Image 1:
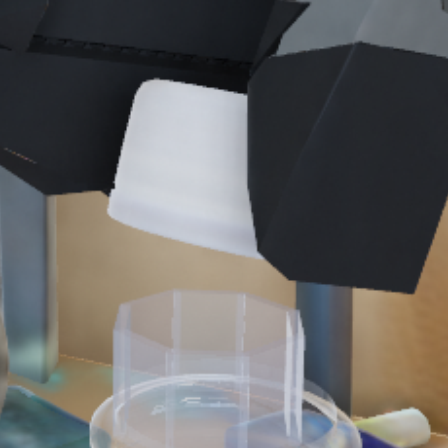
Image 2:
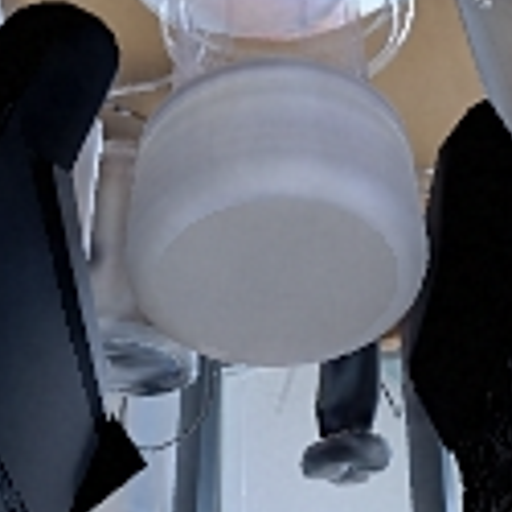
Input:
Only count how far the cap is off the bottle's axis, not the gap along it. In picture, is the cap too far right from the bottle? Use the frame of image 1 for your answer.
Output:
Yes
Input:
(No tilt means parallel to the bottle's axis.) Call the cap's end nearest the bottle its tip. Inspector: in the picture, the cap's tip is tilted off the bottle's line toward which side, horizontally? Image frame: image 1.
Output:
Left
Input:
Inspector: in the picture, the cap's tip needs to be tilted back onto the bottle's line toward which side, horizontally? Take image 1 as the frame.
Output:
Right
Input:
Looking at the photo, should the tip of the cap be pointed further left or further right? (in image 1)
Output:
It should be pointed further right.
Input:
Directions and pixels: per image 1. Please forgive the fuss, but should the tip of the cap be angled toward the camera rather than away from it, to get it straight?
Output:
No
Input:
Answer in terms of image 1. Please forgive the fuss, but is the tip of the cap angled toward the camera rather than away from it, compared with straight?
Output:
Yes
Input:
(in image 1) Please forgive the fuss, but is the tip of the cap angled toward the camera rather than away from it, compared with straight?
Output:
Yes
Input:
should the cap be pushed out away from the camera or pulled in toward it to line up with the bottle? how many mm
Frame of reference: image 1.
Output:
pulled in toward the camera, 2 mm
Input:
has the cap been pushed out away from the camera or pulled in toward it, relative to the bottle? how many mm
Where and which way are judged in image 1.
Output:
pushed out away from the camera, 2 mm
